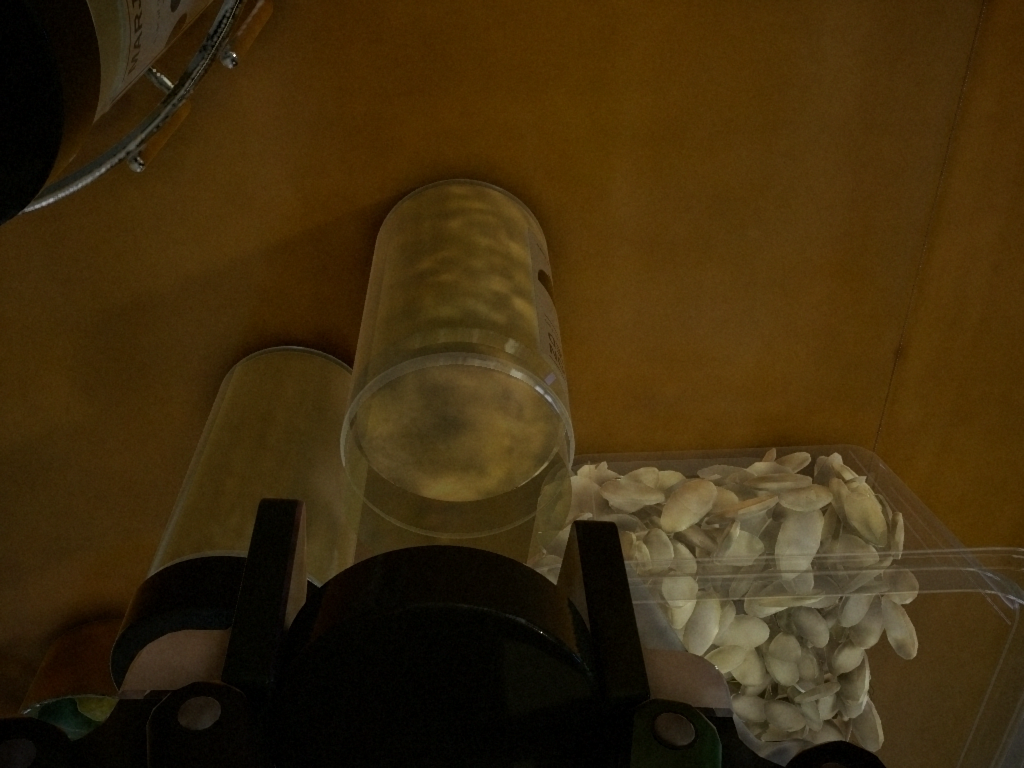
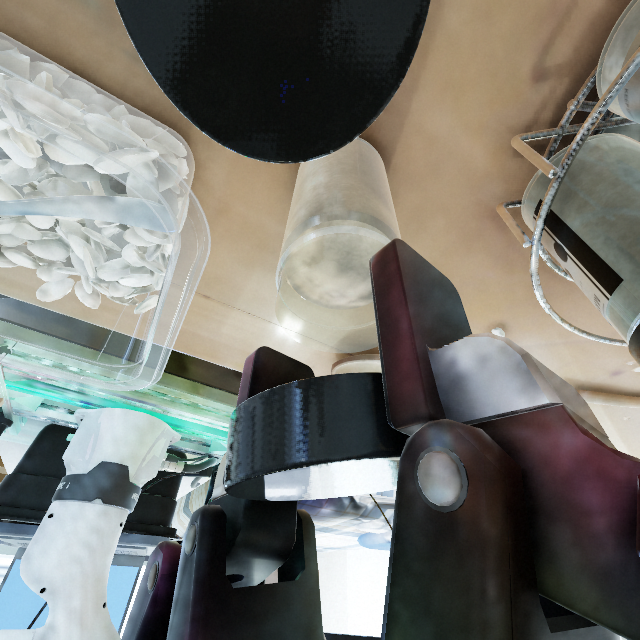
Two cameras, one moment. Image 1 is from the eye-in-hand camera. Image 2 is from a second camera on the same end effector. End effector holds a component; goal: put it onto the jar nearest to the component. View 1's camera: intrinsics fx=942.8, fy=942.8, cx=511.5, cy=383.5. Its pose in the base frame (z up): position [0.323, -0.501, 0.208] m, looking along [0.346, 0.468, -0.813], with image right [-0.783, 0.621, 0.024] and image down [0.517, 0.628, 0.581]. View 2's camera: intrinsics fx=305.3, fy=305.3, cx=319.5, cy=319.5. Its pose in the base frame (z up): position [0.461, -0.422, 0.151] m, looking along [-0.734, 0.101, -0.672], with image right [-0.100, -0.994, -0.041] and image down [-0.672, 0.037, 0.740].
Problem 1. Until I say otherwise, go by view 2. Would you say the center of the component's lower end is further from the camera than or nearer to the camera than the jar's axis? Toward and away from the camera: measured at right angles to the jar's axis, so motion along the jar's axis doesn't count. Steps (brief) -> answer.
View 2: leading end at (337, 418), jar at (341, 314)
View 1: leading end at (439, 672), jar at (457, 499)
Let g be the gap along the axis, d the offset away from view 2's camera, and s the offset to the right in view 2
s ≈ -1.1 mm
In view 2 it looks 22.1 mm out along the axis: 0.73 g + 0.69 d + 0.01 s = 22.1
In view 1 it looks 24.5 mm out along the axis: 0.68 g - 0.46 d - 0.57 s = 24.5
Solving: g = 33.1 mm, d = -3.0 mm
Answer: nearer

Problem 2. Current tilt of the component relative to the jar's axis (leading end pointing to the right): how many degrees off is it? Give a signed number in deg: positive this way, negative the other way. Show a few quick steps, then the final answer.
Leading end at (337, 418)
10 mm back along its center line: (343, 469)
If it were straight, that would be at (337, 468)
The difference has a component of 6.5 px to the right
At about 5.2 px/mm, that's 6.5 / 5.2 = 1.2 mm
Its tail end leans asin(1.2 / 10) = 7° that way, so its leading end points to the left
Answer: -7

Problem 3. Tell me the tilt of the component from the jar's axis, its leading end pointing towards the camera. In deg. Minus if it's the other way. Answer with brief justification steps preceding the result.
Leading end at (337, 418)
10 mm back along its center line: (343, 469)
If it were straight, that would be at (337, 468)
The difference has a component of 1.9 px further from the camera
At about 1.62 px/mm, that's 1.9 / 1.62 = 1.2 mm
Its tail end leans asin(1.2 / 10) = 7° that way, so its leading end points nearer to the camera
Answer: 7

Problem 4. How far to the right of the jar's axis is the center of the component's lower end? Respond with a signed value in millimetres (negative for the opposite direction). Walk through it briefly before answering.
Leading end at (337, 418), jar at (341, 314)
Gap along the axis ≈ 33.3 mm
Pushed straight on, it lands at (337, 307)
Its miss has a component of 3.8 px to the left
Scale that way ≈ 3.46 px/mm
Offset = 3.8 / 3.46 = 1.1 mm
Answer: -1.1
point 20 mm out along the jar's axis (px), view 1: (454, 588)
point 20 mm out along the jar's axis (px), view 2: (342, 373)
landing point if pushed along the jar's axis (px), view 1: (446, 511)

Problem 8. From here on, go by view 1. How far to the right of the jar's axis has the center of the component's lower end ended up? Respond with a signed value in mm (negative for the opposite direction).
-1.7

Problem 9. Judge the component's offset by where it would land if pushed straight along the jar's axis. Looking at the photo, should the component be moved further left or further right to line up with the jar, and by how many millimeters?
Further right, 1.7 mm

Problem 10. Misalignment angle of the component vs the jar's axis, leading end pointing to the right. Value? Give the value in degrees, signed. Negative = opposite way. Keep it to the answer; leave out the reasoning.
-1

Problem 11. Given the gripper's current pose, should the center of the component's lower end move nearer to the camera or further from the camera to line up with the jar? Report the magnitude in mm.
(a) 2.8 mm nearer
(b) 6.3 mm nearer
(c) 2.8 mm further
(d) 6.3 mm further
a
